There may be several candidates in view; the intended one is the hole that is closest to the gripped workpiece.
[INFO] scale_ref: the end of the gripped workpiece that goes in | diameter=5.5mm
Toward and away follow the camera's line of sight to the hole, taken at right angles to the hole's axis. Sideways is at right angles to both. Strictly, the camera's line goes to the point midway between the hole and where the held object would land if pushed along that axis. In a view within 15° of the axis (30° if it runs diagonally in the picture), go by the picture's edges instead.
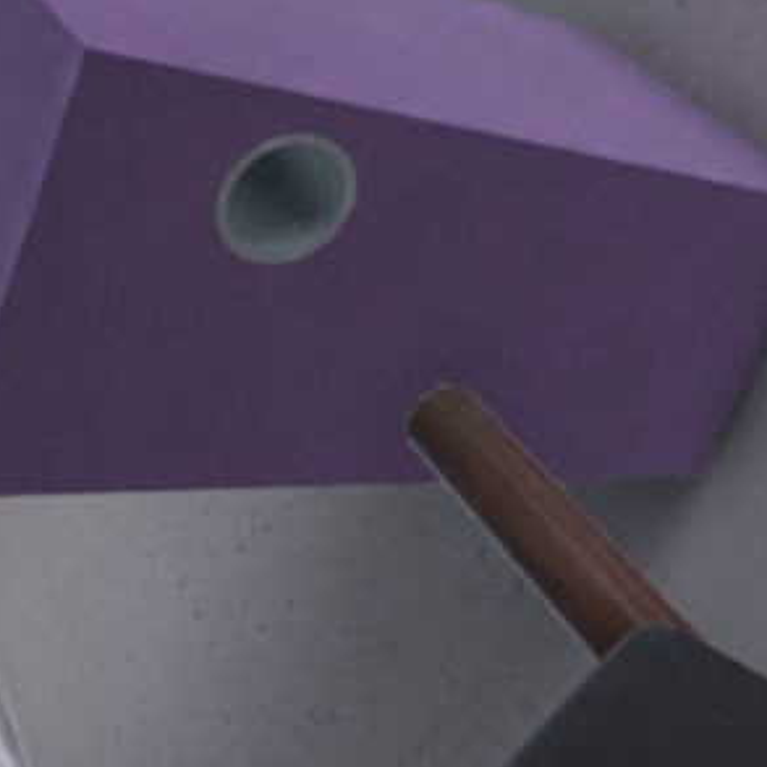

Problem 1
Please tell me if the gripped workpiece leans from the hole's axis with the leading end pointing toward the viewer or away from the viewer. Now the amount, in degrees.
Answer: Toward, 14 degrees
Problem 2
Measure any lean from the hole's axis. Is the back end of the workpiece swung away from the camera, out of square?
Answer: Yes
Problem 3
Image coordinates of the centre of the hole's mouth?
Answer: [288, 199]
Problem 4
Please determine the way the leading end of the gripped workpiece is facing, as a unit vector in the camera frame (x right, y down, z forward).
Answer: [-0.67, -0.63, 0.40]
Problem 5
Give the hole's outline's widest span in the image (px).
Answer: 127 px
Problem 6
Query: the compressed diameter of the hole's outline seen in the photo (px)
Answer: 101 px
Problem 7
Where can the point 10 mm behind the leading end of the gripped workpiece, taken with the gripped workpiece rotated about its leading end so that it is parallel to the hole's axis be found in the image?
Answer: [518, 505]
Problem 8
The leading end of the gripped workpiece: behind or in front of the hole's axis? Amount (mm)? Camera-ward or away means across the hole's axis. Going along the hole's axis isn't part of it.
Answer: Behind, 2.2 mm
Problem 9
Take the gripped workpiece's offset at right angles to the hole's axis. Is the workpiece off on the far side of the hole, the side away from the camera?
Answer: Yes
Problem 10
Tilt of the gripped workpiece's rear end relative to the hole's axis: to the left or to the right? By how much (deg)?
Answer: 0 degrees
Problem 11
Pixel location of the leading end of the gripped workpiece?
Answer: [431, 406]
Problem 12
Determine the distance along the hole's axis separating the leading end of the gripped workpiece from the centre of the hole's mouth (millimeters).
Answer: 21.4 mm
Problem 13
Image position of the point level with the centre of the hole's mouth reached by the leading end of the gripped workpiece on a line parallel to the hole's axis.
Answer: [282, 237]
